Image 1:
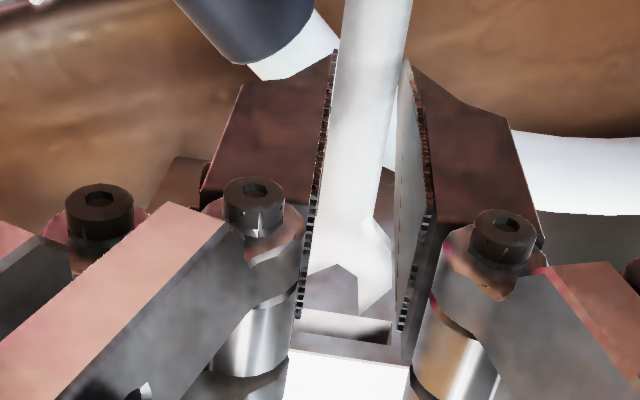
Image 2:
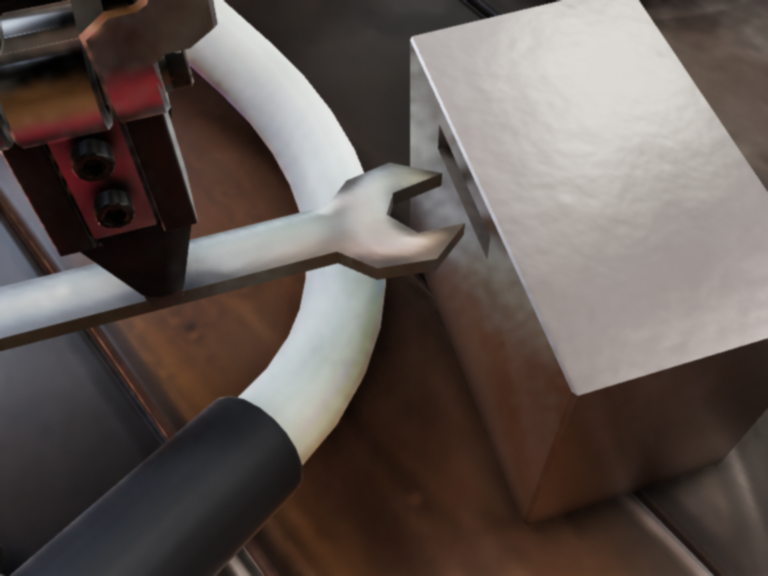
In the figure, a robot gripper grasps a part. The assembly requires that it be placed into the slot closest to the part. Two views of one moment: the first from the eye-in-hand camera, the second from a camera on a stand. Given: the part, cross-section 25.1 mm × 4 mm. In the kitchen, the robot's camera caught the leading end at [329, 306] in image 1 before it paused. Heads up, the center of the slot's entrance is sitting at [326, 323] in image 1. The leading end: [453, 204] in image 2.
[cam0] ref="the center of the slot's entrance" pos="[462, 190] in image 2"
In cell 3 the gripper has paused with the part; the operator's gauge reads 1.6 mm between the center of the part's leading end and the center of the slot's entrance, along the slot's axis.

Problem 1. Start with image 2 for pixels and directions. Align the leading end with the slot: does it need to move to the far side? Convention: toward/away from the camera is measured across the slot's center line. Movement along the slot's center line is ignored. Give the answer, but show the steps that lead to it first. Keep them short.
Image 2: leading end at [453, 204], slot at [462, 190]
Image 1: leading end at [329, 306], slot at [326, 323]
Let g be the gap along the axis, d the offset away from image 2's camera, and s the offset downward in image 2
s ≈ 2.3 mm
In image 2 it looks 2.4 mm out along the axis: 0.97 g + 0.24 d = 2.4
In image 1 it looks 0.0 mm across the axis (right is positive): 0.55 d - 0.83 s = 0.0
Solving: g = 1.6 mm, d = 3.5 mm
Answer: No
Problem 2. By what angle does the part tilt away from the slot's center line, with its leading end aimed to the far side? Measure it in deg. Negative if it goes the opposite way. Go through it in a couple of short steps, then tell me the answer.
If it were straight, the part would be seen about 77° from end-on
It's seen about 76° from end-on
Its back end leans 77 - 76 = 1° to the near side, so its leading end points to the far side
Answer: 1
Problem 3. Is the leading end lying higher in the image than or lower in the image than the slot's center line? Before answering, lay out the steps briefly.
Leading end at [453, 204], slot at [462, 190]
Gap along the axis ≈ 1.6 mm
Pushed straight in, it lands at [461, 202]
Its miss has a component of 11.5 px toward the bottom of the picture
Scale that way ≈ 5.1 px/mm
Offset = 11.5 / 5.1 = 2.3 mm
Answer: Lower
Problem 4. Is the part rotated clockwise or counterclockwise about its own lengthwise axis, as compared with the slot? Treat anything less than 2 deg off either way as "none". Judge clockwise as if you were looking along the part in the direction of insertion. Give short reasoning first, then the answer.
Across its leading end, its midline runs from [441, 176] to [466, 233]
Matched to the slot, that would run from [441, 176] to [466, 234]
So it's rolled about 1° counterclockwise
Answer: none
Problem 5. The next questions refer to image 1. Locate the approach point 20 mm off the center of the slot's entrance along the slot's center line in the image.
[338, 251]
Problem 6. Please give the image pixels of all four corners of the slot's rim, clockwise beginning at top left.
[264, 302], [391, 321], [391, 345], [258, 325]
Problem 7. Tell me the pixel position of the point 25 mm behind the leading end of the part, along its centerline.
[344, 215]
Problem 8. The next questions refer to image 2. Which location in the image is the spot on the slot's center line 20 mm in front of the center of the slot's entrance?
[364, 216]
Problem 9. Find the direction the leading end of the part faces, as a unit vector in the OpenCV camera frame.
[0.96, -0.25, 0.15]
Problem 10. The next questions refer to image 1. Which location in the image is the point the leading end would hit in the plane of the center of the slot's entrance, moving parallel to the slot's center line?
[328, 311]
